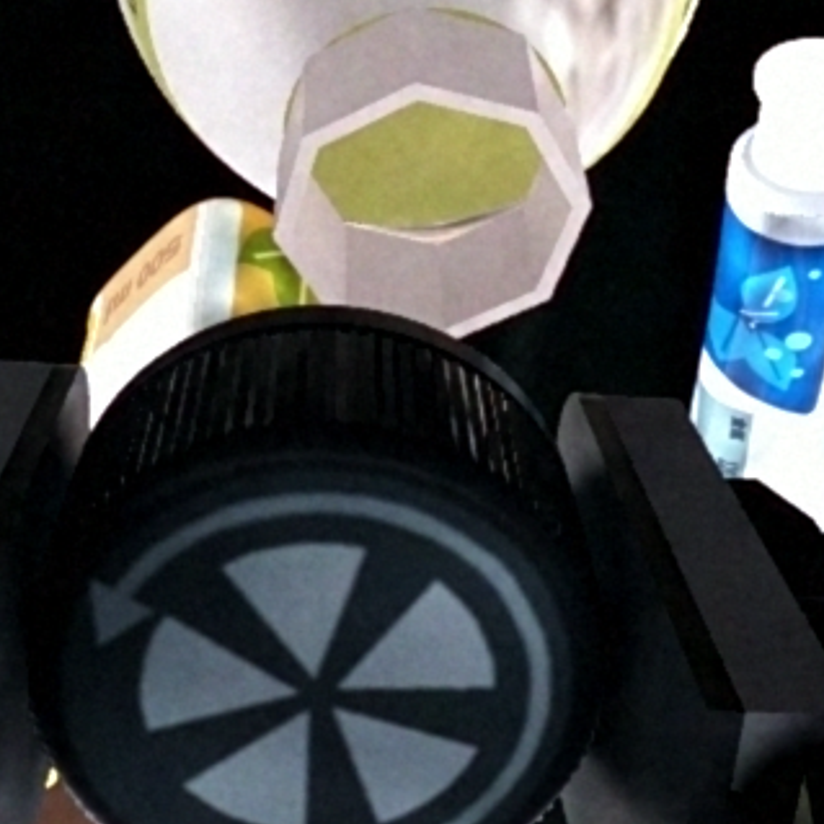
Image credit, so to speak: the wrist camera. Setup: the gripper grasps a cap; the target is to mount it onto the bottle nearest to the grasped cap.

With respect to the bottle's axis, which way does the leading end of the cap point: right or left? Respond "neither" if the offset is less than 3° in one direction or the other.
neither
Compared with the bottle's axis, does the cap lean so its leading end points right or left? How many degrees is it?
0.9° left
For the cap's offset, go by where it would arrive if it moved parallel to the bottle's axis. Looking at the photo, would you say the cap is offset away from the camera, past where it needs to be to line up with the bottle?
No
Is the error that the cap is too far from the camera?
No
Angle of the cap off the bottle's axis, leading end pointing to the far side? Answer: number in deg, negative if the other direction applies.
16.1
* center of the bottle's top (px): [432, 222]
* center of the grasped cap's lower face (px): [322, 535]
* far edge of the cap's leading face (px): [331, 739]
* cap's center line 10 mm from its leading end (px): [320, 627]
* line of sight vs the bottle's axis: 35.4°
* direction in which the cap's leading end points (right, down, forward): [-0.04, -0.41, 0.91]
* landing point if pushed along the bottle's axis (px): [331, 213]
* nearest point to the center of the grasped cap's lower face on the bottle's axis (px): [451, 544]
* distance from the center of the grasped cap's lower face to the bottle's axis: 8 mm
